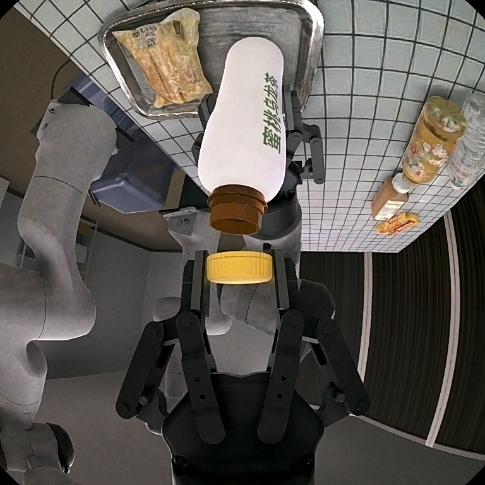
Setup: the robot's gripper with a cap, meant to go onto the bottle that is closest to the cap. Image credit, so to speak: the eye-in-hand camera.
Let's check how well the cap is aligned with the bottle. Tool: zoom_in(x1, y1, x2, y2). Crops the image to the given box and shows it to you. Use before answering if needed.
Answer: zoom_in(190, 180, 320, 310)
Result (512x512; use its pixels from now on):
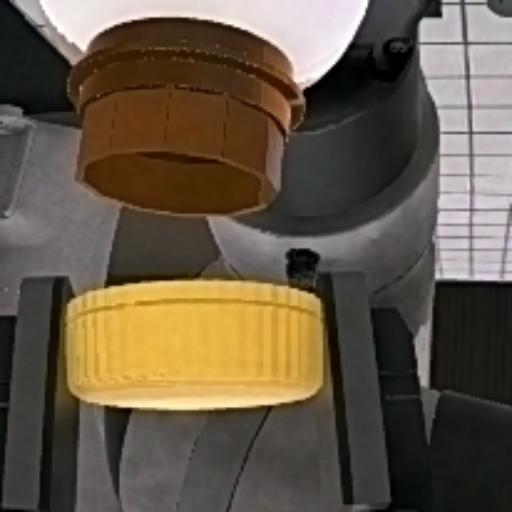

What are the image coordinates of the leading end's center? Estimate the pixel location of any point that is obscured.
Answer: (194, 309)

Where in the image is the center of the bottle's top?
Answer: (175, 186)

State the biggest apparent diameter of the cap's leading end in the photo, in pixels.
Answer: 257

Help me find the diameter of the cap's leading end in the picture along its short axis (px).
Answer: 53

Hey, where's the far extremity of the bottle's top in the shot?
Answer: (173, 215)

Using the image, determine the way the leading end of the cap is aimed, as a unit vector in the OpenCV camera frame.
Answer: [-0.02, -0.96, 0.27]

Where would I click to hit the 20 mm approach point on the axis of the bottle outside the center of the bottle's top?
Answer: (162, 305)

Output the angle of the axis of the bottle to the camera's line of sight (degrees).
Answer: 71.7

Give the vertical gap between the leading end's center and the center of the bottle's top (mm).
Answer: 20.8

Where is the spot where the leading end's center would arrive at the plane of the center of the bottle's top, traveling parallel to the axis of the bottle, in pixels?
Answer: (207, 181)

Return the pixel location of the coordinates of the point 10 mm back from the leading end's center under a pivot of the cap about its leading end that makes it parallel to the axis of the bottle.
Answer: (187, 372)

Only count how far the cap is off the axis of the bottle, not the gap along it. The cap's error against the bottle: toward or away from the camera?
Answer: Toward

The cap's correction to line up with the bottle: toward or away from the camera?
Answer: Away

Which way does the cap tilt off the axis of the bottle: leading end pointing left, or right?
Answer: Left

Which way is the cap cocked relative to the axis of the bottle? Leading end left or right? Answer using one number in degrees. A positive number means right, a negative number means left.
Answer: -6.3

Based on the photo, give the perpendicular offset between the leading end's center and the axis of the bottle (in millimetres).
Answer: 6.5
